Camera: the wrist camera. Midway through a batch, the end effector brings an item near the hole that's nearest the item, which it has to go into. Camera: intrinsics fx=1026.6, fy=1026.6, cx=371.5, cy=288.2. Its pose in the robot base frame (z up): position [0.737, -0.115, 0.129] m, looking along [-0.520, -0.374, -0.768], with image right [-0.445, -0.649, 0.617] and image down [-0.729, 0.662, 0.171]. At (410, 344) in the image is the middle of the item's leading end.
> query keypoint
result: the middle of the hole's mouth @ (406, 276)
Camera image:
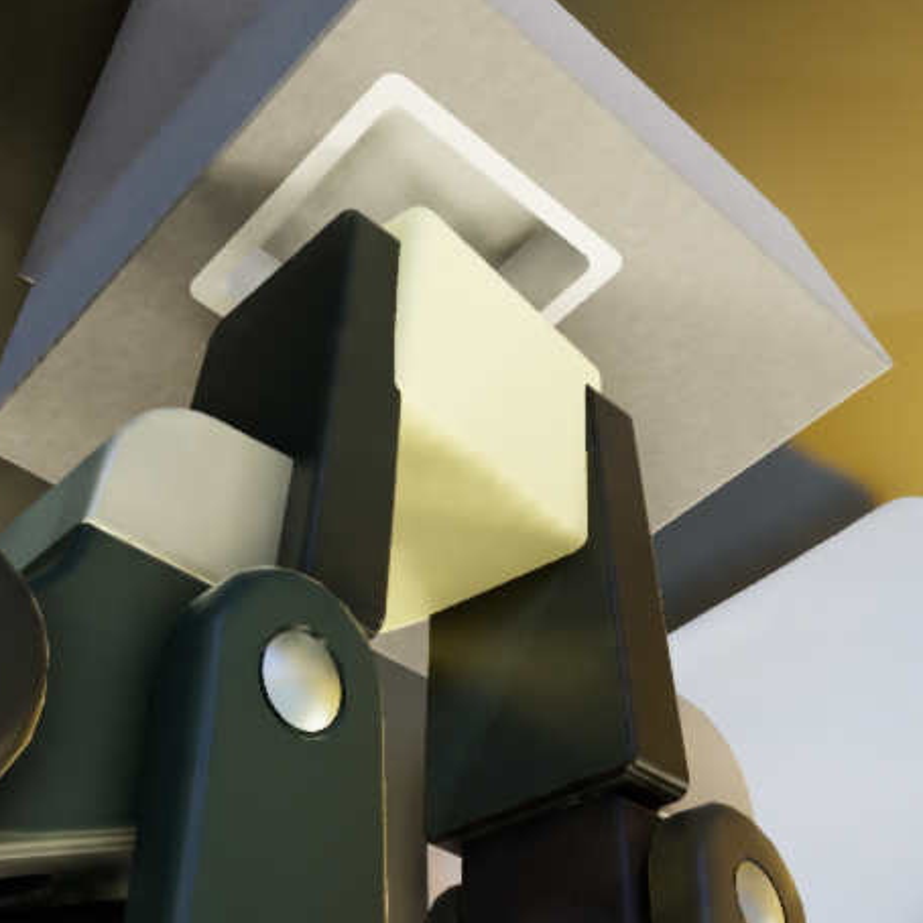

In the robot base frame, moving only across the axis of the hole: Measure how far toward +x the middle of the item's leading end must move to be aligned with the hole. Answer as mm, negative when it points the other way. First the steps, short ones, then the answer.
Move to the right ≈ 0.4 mm, along [-0.34, -0.71, 0.62]
Move away from the viewer ≈ -2.9 mm, along [-0.94, 0.26, -0.22]
x: 0.4 × -0.34 + -2.9 × -0.94 = 2.6 mm
=> 2.6
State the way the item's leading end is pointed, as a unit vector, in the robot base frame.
[0.09, -0.81, -0.58]
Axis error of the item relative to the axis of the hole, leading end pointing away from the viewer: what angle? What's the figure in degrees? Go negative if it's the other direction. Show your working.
If it were straight, the item would be seen about 38° from end-on
It's seen about 48° from end-on
Its back end leans 48 - 38 = 10° away from the viewer, so its leading end points toward the viewer
=> -10
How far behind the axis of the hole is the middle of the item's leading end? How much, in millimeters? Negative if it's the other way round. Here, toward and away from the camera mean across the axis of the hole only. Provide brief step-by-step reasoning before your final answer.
Leading end at (410, 344), hole at (406, 276)
Gap along the axis ≈ 8.0 mm
Pushed straight in, it lands at (405, 299)
Its miss has a component of 22.4 px away from the viewer
Scale that way ≈ 7.76 px/mm
Offset = 22.4 / 7.76 = 2.9 mm
=> 2.9
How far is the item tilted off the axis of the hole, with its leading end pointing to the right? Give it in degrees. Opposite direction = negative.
11
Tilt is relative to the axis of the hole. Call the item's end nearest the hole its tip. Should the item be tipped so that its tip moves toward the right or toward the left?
Its tip should move toward the left.
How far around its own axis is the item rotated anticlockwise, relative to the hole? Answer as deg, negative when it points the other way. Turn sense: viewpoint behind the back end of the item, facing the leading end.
-6
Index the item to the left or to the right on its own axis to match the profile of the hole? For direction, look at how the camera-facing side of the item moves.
left
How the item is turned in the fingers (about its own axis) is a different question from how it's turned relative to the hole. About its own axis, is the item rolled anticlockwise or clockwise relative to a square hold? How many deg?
clockwise, 7°
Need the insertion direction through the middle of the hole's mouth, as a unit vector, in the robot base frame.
[0.00, -0.66, -0.75]
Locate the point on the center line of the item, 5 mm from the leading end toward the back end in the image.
(405, 382)
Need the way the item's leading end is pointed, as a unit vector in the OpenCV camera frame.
[0.13, -0.70, 0.70]
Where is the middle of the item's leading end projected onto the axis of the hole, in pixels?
(411, 321)
